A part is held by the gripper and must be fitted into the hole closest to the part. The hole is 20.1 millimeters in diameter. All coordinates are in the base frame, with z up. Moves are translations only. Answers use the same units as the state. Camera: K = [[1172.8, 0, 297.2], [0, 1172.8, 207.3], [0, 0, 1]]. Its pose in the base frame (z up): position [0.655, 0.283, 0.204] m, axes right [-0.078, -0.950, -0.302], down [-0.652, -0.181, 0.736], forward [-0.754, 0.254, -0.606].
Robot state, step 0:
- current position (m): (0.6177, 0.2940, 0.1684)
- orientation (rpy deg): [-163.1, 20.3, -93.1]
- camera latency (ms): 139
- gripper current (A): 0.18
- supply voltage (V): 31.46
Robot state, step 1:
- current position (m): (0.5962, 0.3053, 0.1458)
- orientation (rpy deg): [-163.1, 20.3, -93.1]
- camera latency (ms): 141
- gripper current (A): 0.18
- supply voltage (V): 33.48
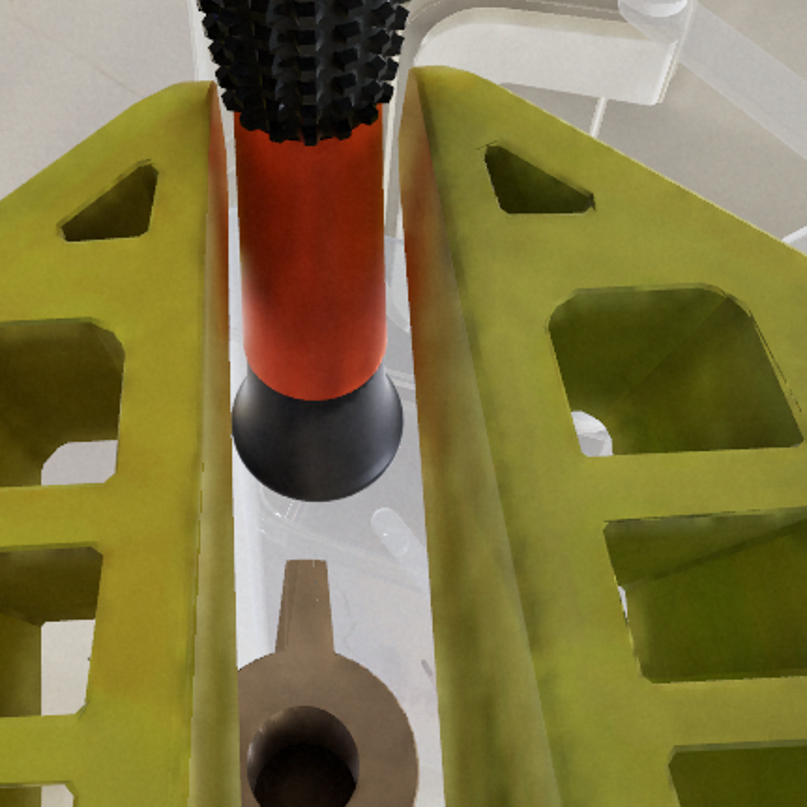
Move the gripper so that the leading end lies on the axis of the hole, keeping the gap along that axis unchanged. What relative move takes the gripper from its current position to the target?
(0.0002, 0.0045, -0.0005)
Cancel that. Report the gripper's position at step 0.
(0.6177, 0.2940, 0.1684)
